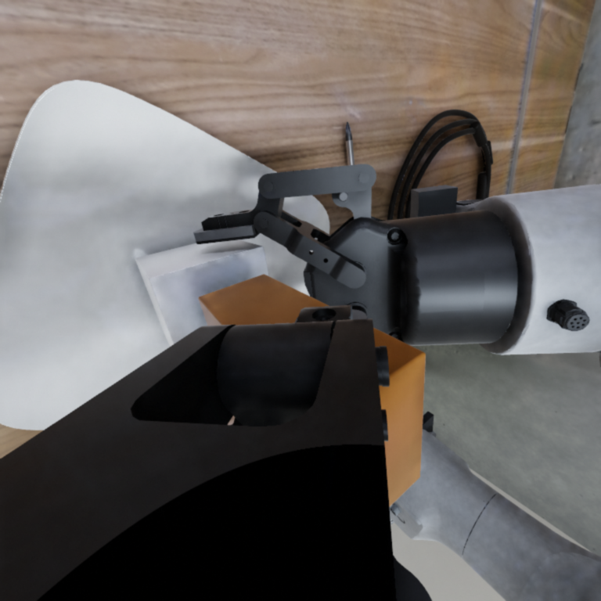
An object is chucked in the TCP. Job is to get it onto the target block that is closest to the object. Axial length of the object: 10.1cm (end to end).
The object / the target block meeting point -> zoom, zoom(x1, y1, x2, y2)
zoom(60, 210, 340, 490)
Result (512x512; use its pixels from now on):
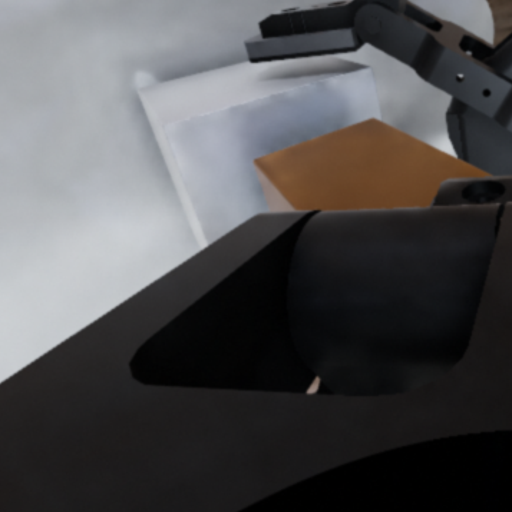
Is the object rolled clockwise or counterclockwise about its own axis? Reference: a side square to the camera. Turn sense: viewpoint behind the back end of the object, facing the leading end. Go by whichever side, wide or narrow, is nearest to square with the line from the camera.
Clockwise
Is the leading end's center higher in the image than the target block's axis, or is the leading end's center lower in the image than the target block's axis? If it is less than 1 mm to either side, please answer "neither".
Lower
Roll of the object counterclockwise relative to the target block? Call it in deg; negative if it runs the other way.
1.3
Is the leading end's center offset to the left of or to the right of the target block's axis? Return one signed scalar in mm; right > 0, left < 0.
3.9
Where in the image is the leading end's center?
(338, 216)
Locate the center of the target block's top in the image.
(304, 186)
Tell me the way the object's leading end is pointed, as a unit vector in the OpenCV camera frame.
[-0.54, -0.29, 0.79]
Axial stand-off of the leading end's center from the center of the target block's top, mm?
17.4 mm
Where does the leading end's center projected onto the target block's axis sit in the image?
(325, 204)
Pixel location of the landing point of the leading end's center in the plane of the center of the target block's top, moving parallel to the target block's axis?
(316, 198)
